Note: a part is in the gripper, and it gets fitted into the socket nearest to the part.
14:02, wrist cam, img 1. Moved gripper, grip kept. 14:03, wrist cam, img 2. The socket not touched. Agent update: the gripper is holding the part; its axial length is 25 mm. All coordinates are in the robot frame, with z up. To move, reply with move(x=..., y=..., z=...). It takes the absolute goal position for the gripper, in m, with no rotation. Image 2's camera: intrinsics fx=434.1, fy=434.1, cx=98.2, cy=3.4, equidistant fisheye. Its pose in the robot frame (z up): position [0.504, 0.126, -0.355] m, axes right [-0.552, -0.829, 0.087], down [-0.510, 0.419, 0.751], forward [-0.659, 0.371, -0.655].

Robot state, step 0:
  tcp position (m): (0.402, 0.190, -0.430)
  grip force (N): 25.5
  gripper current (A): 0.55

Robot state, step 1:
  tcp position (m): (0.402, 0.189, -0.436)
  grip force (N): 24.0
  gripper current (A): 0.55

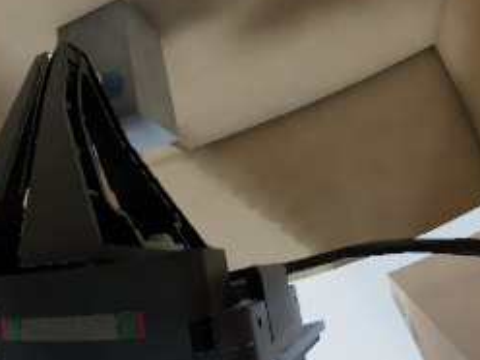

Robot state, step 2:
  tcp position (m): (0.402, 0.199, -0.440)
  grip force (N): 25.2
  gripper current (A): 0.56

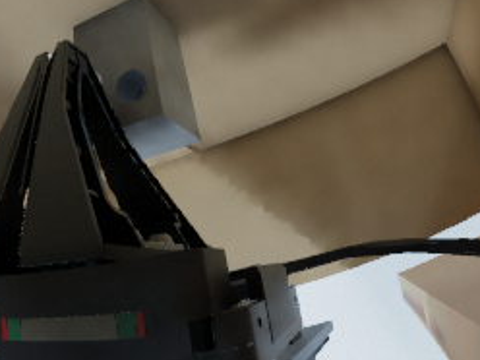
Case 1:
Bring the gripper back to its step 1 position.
move(x=0.402, y=0.189, z=-0.436)
